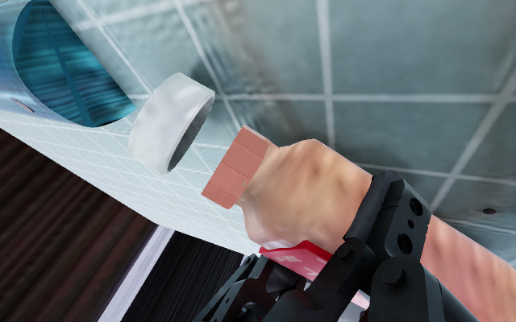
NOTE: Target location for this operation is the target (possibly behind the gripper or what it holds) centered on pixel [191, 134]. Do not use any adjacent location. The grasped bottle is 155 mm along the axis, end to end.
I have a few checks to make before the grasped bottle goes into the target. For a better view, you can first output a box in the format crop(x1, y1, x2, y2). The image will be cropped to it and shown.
crop(80, 32, 370, 322)
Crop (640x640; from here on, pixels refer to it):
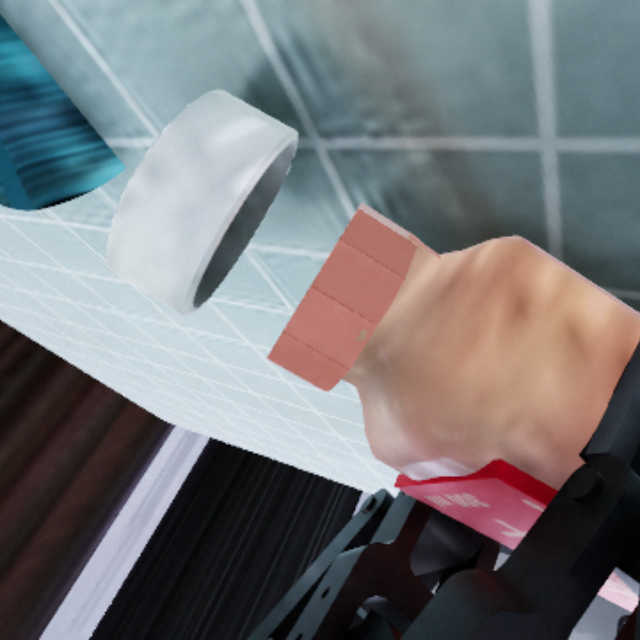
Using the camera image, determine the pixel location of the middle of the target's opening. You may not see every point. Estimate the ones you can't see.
(246, 225)
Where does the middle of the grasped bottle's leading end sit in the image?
(313, 279)
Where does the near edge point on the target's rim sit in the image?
(233, 216)
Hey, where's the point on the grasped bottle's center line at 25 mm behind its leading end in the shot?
(418, 342)
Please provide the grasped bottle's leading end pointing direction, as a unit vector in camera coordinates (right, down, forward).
[-0.84, -0.51, -0.15]
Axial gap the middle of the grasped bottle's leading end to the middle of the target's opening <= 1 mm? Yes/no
no
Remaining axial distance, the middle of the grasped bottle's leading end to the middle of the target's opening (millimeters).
16.6 mm
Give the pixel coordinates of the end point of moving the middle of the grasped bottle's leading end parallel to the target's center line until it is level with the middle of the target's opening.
(237, 236)
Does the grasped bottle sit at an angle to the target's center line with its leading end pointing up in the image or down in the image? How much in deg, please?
0.5° up
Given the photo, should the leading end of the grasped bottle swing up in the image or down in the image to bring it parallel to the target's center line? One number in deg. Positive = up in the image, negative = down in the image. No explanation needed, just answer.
-0.5
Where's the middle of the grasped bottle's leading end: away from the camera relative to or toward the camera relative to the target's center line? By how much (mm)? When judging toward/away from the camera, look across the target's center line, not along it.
Can't tell exactly from this view: probably between 5.0 mm toward and 6.0 mm away. I'd look again from closer, or from another side.
